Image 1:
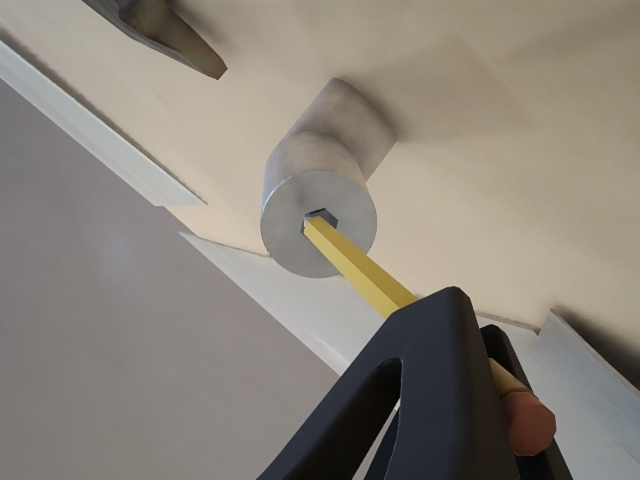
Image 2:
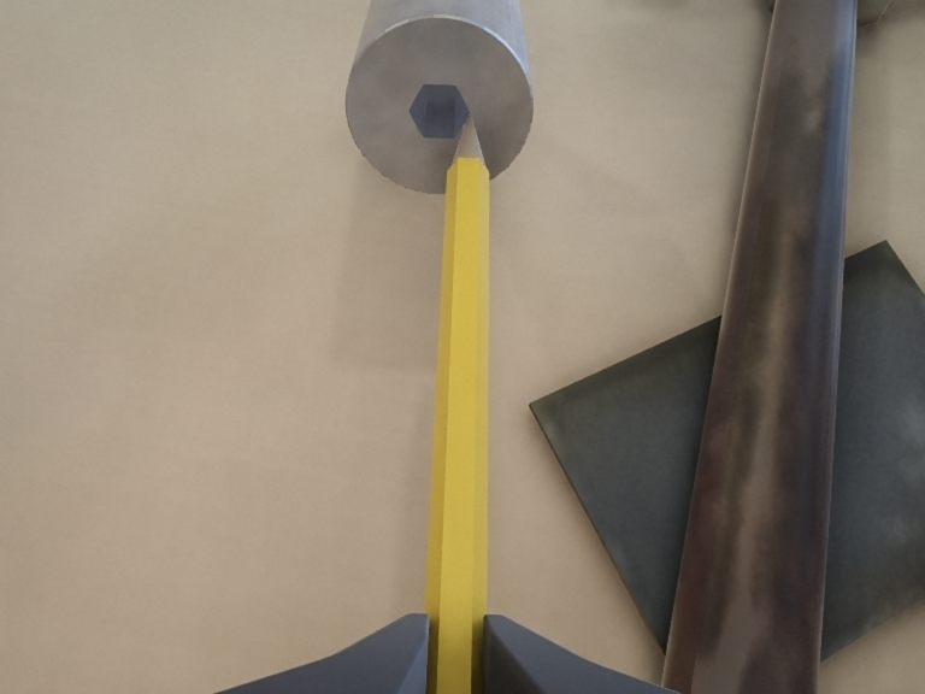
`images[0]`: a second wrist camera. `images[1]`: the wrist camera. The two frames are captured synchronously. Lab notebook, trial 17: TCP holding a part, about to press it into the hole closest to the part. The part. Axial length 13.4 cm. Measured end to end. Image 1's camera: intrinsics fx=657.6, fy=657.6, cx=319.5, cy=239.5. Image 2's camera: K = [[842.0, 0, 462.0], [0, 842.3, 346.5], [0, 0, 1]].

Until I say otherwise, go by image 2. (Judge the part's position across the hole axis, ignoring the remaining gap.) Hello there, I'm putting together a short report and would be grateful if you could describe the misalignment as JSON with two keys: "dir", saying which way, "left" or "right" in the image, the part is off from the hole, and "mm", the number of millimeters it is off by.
{"dir": "right", "mm": 6.1}
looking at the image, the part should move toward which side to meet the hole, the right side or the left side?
the left side
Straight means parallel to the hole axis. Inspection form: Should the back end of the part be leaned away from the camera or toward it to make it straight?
The back end should be leaned 13° toward the camera.
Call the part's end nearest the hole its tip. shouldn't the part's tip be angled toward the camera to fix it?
no
